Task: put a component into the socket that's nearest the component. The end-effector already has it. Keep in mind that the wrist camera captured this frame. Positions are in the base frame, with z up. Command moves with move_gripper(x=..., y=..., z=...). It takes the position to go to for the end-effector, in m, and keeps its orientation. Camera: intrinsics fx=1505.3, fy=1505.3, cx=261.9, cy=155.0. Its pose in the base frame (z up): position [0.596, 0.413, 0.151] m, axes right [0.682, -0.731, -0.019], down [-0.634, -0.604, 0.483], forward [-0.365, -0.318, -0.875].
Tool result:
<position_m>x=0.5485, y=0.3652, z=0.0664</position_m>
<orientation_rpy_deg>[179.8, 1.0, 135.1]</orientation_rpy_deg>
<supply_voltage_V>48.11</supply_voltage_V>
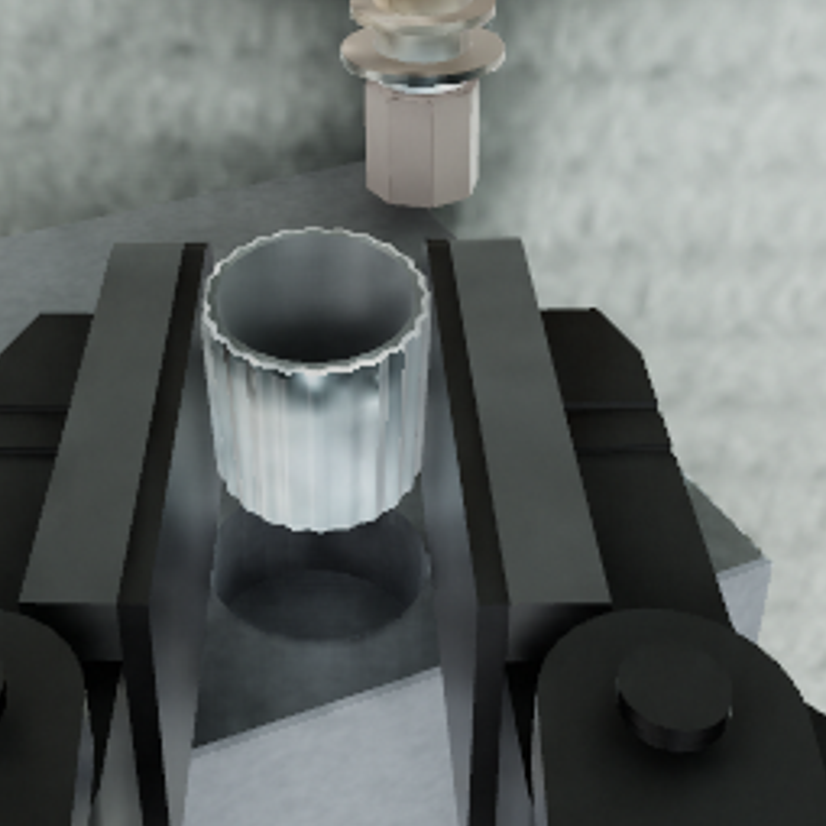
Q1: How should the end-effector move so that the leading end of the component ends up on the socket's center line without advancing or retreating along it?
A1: move_gripper(x=0.5484, y=0.3653, z=0.0665)

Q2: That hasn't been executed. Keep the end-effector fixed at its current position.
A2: move_gripper(x=0.5485, y=0.3652, z=0.0664)

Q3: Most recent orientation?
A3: [179.8, 1.0, 135.1]
